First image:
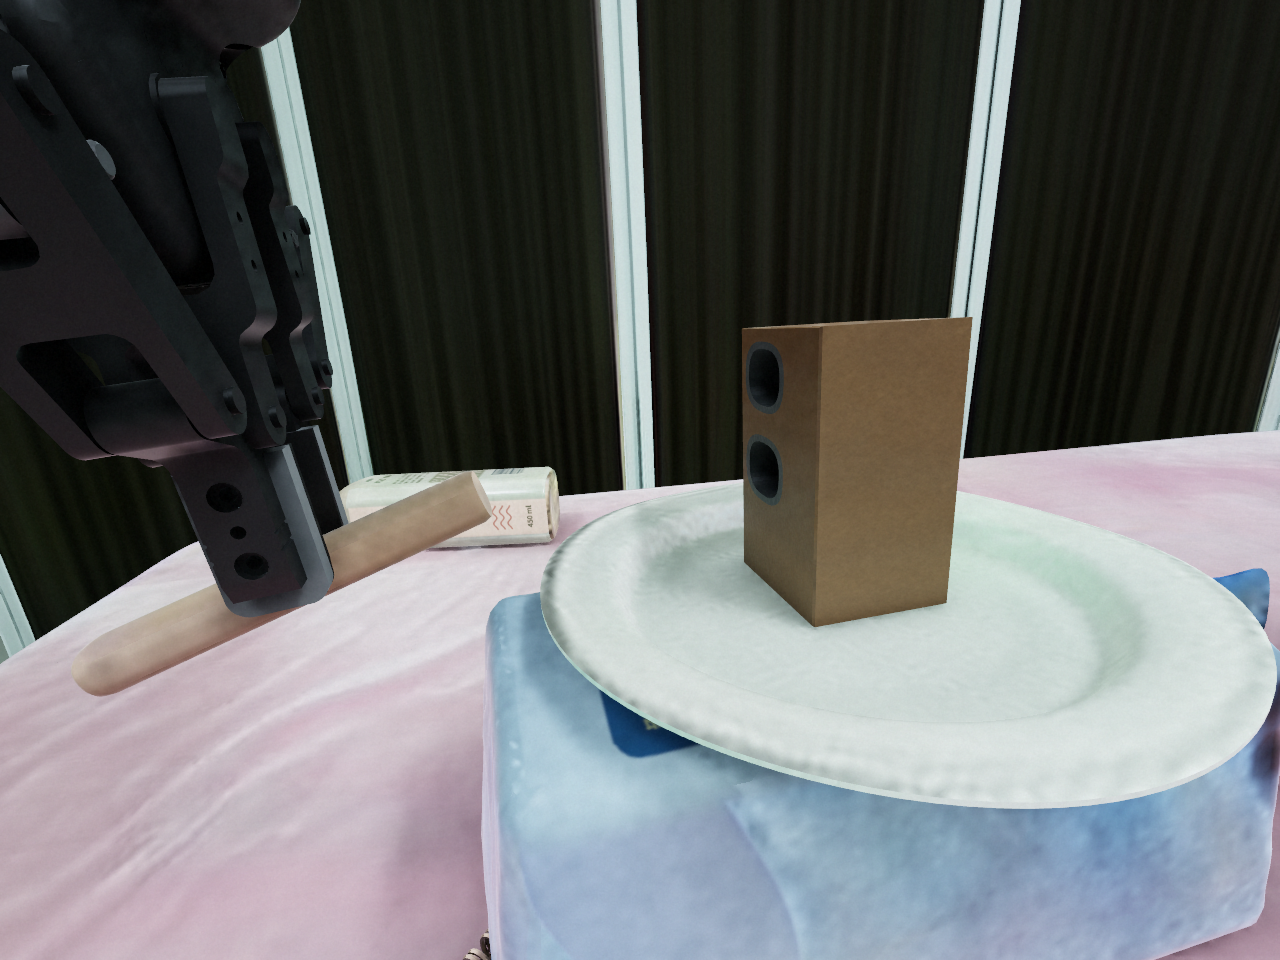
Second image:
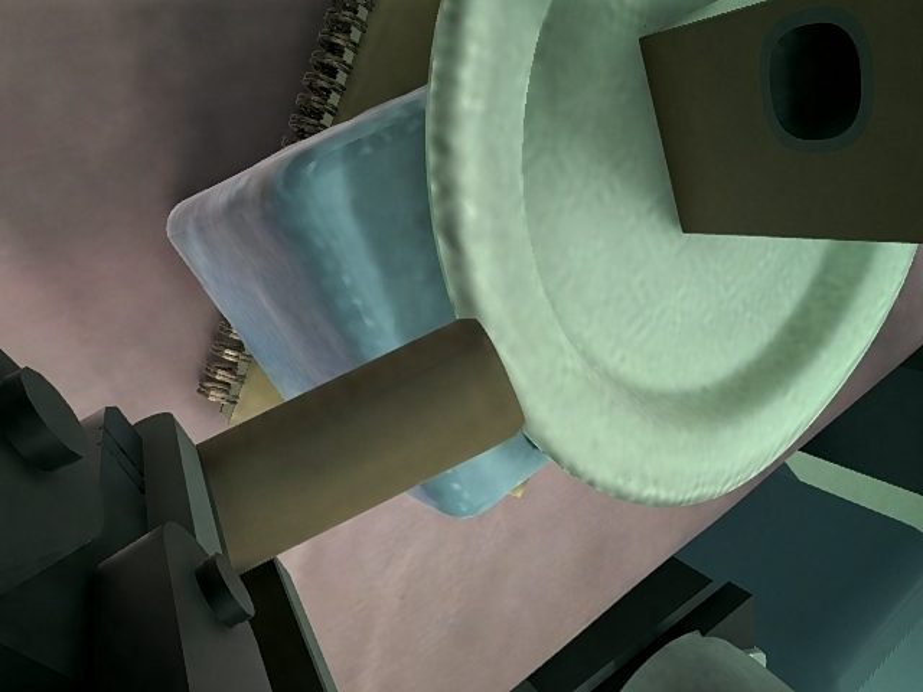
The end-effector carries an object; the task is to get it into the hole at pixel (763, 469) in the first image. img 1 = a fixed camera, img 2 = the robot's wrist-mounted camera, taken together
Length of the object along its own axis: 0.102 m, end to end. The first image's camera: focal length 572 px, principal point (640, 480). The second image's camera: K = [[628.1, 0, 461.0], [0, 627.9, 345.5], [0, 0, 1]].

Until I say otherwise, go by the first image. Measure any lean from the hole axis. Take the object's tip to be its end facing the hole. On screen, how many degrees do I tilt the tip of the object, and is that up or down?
18°, down
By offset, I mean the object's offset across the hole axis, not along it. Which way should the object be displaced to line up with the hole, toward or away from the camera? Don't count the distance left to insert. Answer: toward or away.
away
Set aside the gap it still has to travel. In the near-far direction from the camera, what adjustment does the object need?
Move it farther from the camera.
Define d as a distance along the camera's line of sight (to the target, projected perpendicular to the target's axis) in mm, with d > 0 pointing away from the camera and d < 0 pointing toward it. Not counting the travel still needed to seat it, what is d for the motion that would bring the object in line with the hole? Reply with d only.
11
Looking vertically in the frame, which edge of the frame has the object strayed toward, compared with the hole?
The top edge
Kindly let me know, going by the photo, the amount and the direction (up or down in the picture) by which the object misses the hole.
Up, 3 mm
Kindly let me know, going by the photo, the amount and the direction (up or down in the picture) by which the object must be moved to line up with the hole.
Down, 3 mm
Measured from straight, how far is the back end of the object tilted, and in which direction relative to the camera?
4°, away from the camera
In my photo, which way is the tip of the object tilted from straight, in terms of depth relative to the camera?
Toward the camera
